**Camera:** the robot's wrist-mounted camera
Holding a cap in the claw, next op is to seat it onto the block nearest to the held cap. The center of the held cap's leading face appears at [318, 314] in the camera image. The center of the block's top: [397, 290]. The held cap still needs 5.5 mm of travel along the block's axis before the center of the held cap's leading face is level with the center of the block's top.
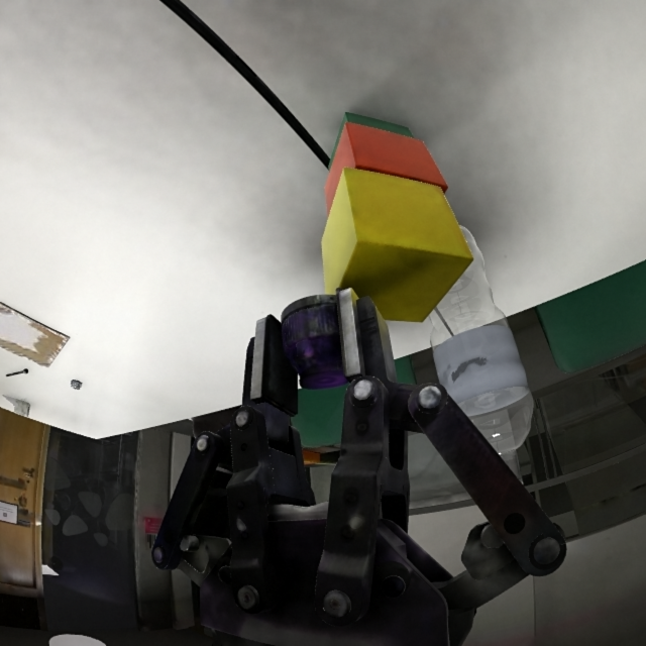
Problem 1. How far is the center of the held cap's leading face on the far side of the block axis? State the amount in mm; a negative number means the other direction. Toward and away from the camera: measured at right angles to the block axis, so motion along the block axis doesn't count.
+1
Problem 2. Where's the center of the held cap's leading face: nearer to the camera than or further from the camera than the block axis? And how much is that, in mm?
Further, 1 mm
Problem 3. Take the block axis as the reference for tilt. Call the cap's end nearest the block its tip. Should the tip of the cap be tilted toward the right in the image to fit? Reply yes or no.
yes
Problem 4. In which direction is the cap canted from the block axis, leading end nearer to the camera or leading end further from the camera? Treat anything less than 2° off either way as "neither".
Nearer
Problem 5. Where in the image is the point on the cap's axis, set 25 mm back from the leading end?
[325, 371]
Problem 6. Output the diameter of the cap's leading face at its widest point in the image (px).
77 px
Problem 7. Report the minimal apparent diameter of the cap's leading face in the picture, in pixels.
37 px
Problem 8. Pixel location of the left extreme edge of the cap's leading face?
[281, 321]
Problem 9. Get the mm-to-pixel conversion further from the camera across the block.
1.4
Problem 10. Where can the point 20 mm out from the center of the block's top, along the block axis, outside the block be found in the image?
[406, 331]
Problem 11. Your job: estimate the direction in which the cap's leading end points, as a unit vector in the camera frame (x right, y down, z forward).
[-0.11, -0.88, 0.46]
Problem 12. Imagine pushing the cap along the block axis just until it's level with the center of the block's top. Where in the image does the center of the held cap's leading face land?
[318, 303]
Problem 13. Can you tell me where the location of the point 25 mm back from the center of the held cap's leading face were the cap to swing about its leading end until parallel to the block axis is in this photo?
[322, 369]
